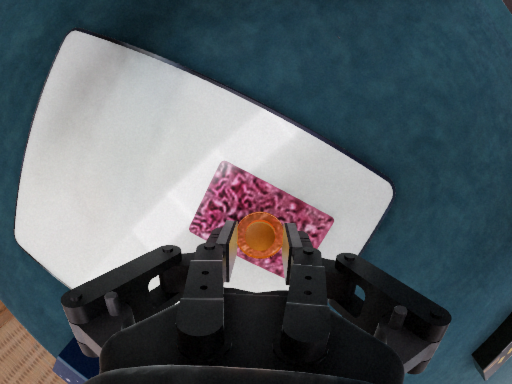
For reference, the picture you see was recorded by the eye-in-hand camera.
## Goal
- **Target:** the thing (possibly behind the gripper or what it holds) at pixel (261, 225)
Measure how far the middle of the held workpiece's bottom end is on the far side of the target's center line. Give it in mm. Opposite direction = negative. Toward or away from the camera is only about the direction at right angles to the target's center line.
0
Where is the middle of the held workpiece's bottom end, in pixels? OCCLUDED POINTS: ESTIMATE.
(260, 234)
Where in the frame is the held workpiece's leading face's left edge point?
(236, 233)
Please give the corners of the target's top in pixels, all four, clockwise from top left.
(222, 158), (336, 218), (294, 283), (187, 230)
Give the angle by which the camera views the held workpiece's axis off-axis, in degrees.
19°
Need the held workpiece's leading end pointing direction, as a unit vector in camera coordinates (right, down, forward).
[0.03, -0.17, 0.98]
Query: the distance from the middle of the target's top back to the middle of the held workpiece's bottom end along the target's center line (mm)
17 mm
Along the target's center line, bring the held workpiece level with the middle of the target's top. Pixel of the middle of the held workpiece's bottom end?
(260, 225)
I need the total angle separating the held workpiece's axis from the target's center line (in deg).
2°
